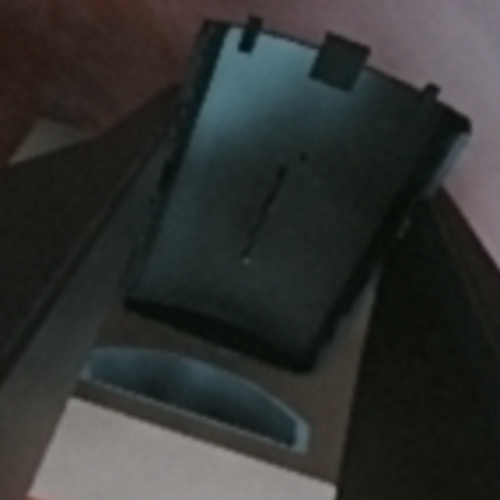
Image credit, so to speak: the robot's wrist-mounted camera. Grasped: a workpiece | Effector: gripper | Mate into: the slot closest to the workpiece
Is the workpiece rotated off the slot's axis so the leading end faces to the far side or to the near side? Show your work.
If it were straight, the workpiece would be seen about 38° from end-on
It's seen about 41° from end-on
Its tail end leans 41 - 38 = 3° to the far side, so its leading end points to the near side
=> near side
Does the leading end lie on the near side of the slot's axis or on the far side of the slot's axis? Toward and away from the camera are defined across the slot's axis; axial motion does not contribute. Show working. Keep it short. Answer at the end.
Leading end at (215, 332), slot at (195, 387)
Gap along the axis ≈ 14.1 mm
Pushed straight in, it lands at (198, 378)
Its miss has a component of 9.2 px to the far side
Scale that way ≈ 4.7 px/mm
Offset = 9.2 / 4.7 = 2.0 mm
=> far side
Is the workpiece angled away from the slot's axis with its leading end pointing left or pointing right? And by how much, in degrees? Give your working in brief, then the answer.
Leading end at (215, 332)
50 mm back along its center line: (321, 105)
If it were straight, that would be at (299, 105)
The difference has a component of 21.0 px right
At about 7.62 px/mm, that's 21.0 / 7.62 = 2.8 mm
Its tail end leans asin(2.8 / 50) = 3° that way, so its leading end points left
=> 3 deg left
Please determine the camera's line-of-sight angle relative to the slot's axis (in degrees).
35
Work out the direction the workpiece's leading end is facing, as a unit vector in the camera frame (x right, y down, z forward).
[-0.28, 0.73, 0.63]
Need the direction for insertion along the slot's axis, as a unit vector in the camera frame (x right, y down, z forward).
[-0.22, 0.73, 0.65]
